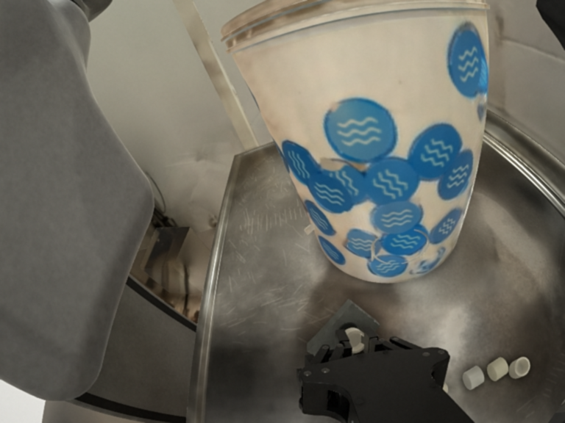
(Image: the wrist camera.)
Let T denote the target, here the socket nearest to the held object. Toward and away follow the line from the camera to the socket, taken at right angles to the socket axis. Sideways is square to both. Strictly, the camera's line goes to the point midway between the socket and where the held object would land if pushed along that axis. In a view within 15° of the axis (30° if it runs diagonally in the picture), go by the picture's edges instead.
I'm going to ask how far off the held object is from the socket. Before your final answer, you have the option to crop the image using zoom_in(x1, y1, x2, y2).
zoom_in(300, 290, 400, 390)
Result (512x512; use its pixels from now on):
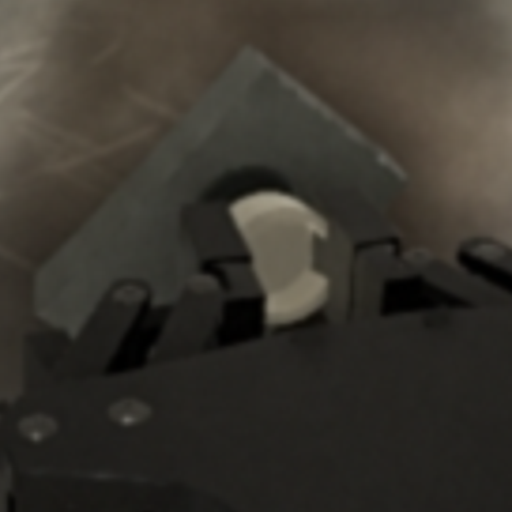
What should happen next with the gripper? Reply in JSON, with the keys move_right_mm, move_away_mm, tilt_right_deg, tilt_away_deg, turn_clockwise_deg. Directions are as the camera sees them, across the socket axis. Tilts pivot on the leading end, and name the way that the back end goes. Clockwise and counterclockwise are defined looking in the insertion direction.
{"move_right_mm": -0.2, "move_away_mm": 0.2, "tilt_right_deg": -7, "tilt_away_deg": 9, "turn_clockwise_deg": 0}
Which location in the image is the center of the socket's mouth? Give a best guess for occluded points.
(247, 217)
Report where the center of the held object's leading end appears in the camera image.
(262, 247)
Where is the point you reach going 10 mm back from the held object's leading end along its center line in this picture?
(276, 260)
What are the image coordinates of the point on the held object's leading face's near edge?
(239, 198)
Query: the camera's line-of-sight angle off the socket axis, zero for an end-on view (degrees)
24°
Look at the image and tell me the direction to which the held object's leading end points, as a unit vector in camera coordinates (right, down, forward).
[0.05, 0.30, 0.95]
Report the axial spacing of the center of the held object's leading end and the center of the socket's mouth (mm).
14.5 mm
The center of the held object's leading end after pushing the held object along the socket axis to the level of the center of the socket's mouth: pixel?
(248, 215)
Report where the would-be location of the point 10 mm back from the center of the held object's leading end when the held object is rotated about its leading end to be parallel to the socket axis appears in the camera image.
(273, 271)
